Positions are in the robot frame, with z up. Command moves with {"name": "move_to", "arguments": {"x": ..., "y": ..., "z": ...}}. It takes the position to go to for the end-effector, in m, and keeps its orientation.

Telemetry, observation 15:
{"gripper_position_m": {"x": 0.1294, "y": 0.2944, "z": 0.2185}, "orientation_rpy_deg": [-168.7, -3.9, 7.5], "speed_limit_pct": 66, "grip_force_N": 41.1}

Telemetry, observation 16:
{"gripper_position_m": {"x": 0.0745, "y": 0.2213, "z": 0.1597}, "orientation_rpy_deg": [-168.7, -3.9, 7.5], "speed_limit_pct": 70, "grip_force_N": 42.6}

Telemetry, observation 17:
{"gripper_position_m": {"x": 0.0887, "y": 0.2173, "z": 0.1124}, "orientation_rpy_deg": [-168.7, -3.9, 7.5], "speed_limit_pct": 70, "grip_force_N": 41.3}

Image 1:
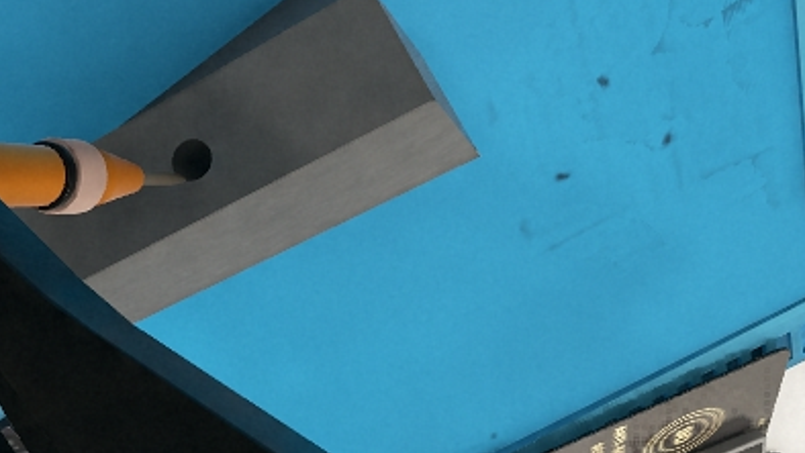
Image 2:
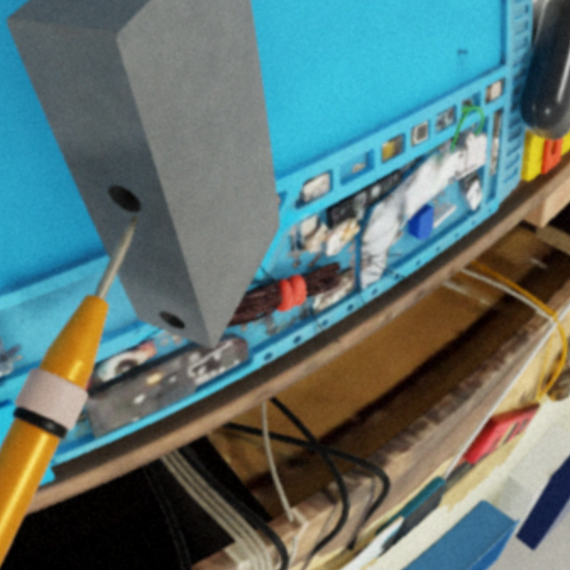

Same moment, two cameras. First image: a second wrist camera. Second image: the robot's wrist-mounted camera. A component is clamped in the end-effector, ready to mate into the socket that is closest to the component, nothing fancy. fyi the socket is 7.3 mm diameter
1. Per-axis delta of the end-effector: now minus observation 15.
{"x": -0.0407, "y": -0.0771, "z": -0.1061}

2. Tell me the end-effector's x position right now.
0.0887
